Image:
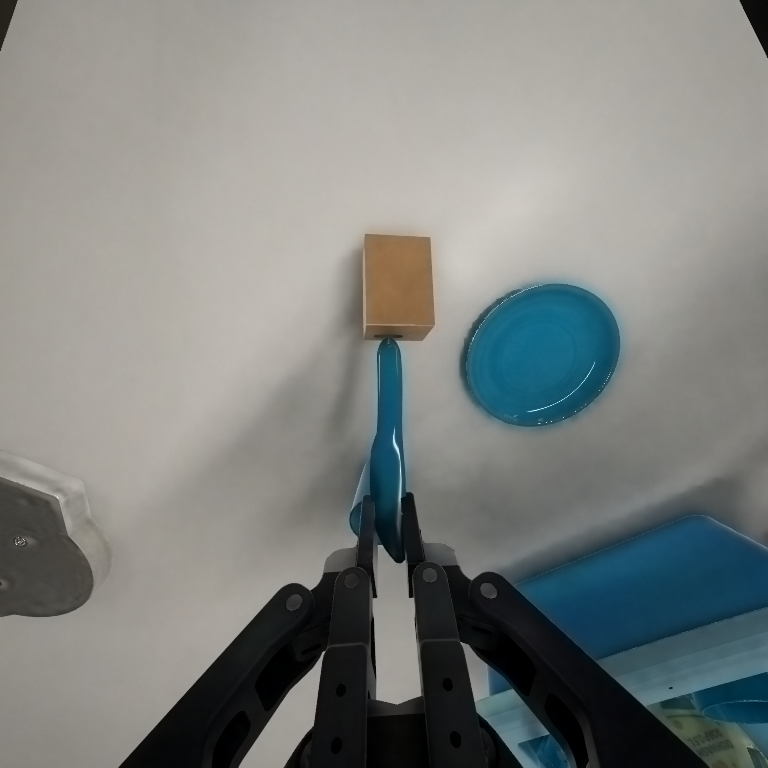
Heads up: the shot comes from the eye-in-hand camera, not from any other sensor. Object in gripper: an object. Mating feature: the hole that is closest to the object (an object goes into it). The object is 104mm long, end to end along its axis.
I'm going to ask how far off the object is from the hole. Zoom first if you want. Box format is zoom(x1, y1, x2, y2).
zoom(330, 320, 470, 460)
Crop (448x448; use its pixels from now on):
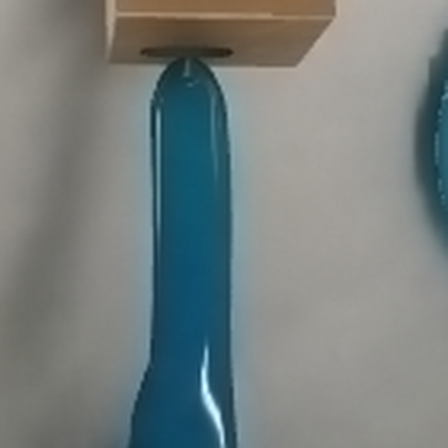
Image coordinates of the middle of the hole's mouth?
(186, 52)
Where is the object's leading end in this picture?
(187, 58)
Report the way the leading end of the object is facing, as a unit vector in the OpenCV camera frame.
[-0.01, -1.00, 0.10]
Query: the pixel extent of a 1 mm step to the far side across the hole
2.1
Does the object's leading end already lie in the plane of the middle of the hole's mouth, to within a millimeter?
Yes
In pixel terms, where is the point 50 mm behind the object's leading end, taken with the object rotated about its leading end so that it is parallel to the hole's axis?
(196, 391)
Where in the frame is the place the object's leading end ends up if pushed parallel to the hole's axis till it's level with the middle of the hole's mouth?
(187, 53)
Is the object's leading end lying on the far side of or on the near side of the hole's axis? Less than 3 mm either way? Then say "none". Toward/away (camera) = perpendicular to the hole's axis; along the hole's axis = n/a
none
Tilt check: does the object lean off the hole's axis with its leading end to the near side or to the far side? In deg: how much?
Near side, 4°
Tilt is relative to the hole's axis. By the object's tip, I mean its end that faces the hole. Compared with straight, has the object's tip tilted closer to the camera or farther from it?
Closer to the camera.
